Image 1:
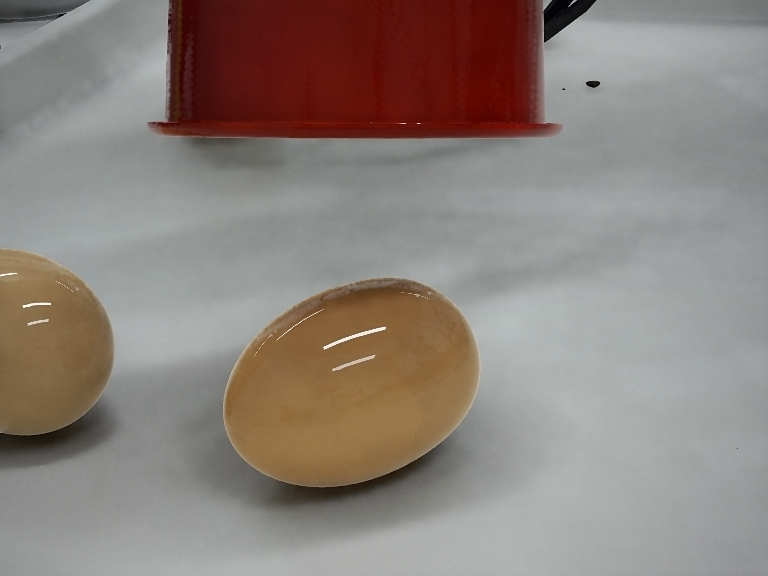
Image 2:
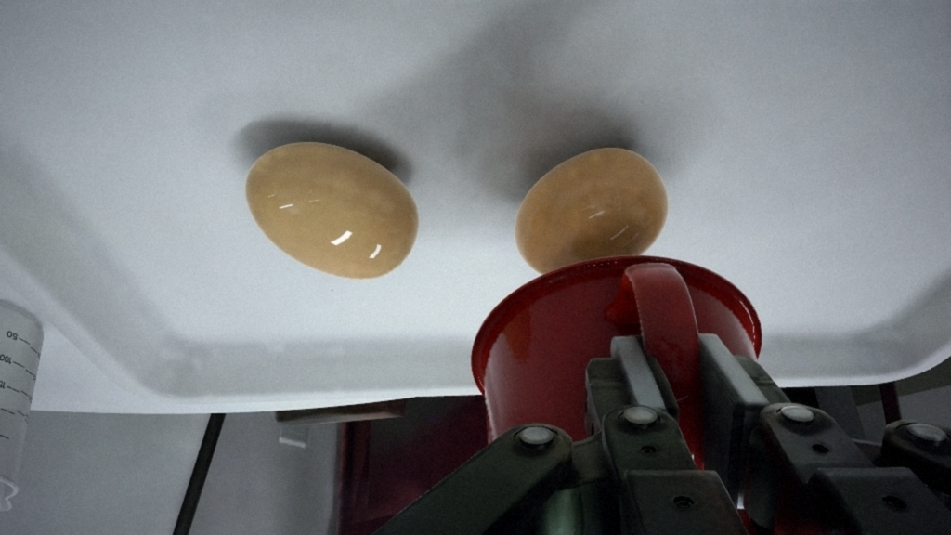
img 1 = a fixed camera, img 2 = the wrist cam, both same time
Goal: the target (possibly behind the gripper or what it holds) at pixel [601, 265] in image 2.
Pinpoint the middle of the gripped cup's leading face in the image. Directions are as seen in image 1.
(354, 138)
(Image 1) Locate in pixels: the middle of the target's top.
(362, 290)
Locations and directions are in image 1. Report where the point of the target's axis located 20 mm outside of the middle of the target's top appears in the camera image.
(358, 207)
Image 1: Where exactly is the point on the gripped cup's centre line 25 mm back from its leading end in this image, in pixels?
(355, 25)
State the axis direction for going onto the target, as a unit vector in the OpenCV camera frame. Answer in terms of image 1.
[0.04, 0.93, 0.37]
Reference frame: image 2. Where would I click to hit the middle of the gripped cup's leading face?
(611, 352)
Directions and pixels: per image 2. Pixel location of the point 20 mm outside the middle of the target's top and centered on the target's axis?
(608, 316)
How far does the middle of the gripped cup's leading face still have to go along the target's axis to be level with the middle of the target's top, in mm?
34.9 mm
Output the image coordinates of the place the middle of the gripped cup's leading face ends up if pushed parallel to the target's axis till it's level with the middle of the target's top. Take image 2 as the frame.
(598, 260)
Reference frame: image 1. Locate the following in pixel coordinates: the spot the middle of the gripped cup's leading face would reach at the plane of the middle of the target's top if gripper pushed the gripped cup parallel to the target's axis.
(360, 283)
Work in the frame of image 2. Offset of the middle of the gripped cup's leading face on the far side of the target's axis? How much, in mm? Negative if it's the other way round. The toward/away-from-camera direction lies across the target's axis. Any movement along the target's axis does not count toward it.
-4.1
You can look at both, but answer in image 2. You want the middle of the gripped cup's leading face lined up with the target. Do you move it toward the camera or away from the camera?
Away
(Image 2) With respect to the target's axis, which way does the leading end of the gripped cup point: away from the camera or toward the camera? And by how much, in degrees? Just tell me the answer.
Away, 16°
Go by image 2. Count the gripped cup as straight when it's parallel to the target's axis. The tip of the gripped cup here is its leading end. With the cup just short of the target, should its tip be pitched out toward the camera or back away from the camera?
Out toward the camera
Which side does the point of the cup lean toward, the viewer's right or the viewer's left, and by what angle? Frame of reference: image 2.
The viewer's left, 2°
